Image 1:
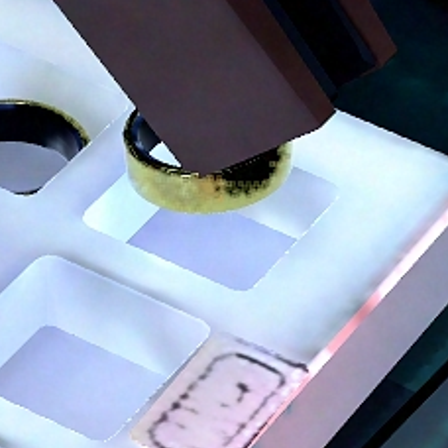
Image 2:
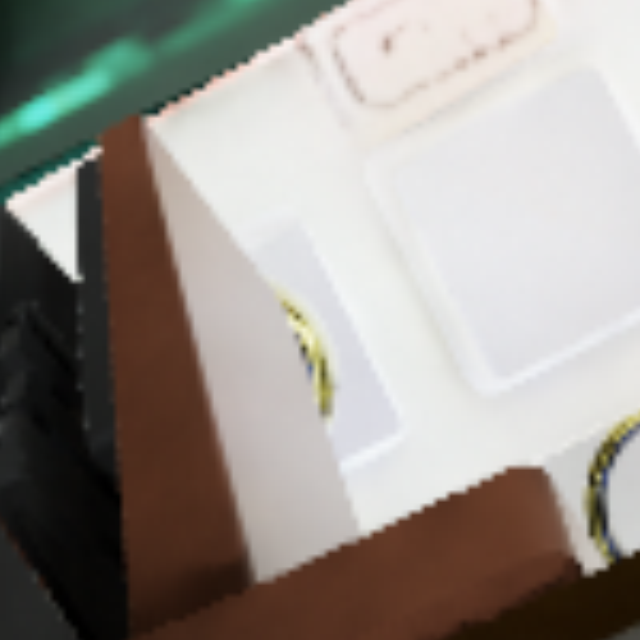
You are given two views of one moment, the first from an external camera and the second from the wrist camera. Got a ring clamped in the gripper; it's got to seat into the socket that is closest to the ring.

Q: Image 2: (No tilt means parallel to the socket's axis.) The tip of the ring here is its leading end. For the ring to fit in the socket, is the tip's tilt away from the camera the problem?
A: Yes
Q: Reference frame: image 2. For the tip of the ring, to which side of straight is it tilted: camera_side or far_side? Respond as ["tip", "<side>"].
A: ["tip", "far_side"]
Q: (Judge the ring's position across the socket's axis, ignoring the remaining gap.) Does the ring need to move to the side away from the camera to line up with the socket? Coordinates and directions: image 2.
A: Yes
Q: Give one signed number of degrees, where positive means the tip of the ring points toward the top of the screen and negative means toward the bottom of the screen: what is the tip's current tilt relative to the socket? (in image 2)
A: 8
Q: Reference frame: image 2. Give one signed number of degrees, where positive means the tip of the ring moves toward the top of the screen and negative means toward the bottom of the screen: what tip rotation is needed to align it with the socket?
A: -8
